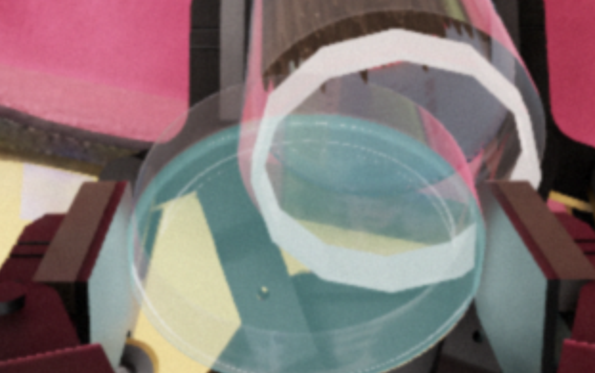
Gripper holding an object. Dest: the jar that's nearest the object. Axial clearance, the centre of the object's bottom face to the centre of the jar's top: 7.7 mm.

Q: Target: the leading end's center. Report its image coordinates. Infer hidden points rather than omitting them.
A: (304, 214)
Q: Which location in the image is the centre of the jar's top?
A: (396, 180)
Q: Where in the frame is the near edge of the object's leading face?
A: (283, 72)
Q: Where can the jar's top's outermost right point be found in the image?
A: (540, 165)
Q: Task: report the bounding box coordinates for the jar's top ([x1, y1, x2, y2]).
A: [253, 54, 538, 292]
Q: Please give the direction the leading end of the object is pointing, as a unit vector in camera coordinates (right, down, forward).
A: [-0.02, -0.52, 0.86]
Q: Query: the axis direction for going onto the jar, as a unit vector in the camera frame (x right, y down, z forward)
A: [-0.02, -0.45, 0.89]
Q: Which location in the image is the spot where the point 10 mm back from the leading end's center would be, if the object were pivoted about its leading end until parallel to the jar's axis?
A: (305, 254)
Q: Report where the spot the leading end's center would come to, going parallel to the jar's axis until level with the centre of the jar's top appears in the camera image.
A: (302, 186)
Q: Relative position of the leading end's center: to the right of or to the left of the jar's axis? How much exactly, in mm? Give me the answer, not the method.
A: 16 mm left
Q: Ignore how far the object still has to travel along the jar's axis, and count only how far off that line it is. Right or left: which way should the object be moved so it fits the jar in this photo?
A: right
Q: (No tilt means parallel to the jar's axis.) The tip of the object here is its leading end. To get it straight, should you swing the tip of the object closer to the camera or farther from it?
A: farther
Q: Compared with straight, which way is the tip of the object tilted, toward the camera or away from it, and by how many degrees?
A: Toward the camera, 4°
